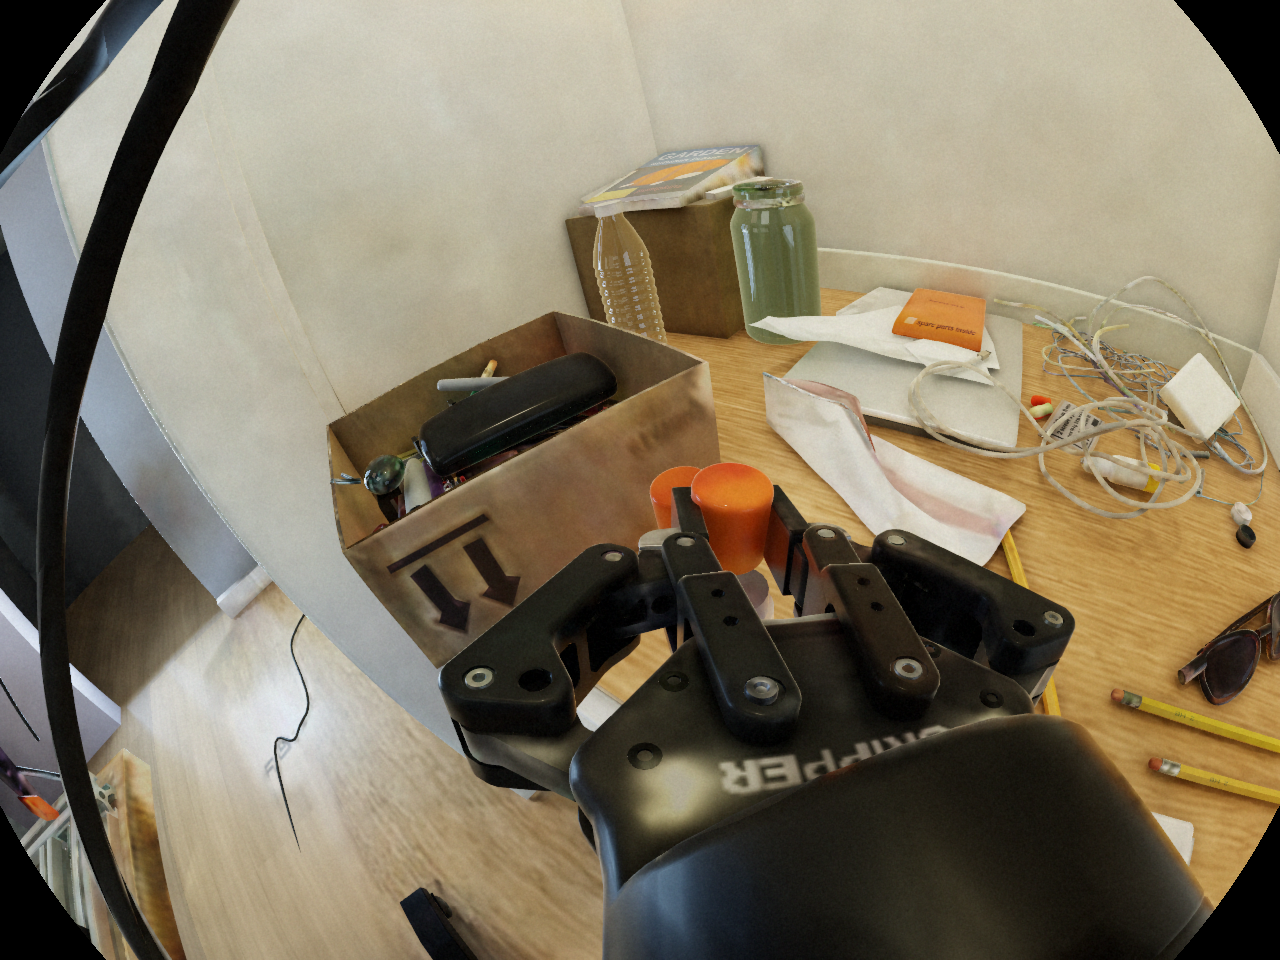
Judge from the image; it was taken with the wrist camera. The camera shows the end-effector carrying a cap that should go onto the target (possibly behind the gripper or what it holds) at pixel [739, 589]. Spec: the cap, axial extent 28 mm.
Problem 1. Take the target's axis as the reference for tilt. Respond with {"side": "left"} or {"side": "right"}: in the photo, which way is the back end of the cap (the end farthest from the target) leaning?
{"side": "right"}
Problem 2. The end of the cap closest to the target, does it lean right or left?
It leans left.
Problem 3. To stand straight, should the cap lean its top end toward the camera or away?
toward
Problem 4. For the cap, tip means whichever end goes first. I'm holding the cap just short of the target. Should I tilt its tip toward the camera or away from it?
Away from the camera.
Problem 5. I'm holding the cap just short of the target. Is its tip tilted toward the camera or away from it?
Toward the camera.
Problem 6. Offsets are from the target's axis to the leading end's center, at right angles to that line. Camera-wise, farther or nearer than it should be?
Farther
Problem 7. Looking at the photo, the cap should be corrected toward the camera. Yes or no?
Yes
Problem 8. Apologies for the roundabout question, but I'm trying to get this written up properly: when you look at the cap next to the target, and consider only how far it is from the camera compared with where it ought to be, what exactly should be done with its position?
Move it closer to the camera
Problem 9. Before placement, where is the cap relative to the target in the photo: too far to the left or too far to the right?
It's too far to the left.
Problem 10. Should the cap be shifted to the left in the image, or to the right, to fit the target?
It should be shifted to the right.
